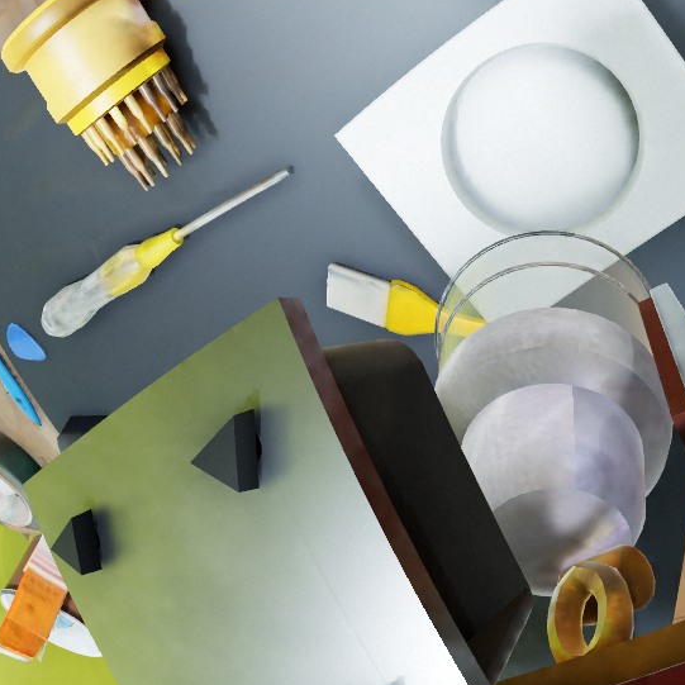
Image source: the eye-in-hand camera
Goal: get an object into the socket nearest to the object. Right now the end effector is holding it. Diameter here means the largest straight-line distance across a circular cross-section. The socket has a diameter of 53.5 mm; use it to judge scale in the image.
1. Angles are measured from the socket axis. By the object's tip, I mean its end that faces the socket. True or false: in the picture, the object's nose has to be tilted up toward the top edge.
False
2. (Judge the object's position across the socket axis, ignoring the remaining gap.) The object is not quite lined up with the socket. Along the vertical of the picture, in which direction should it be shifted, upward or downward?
Upward
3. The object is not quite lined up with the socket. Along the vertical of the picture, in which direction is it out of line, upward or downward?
Downward
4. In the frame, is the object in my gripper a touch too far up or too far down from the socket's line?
down
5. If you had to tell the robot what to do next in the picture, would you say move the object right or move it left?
I'd say move it left.
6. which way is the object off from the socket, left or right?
right
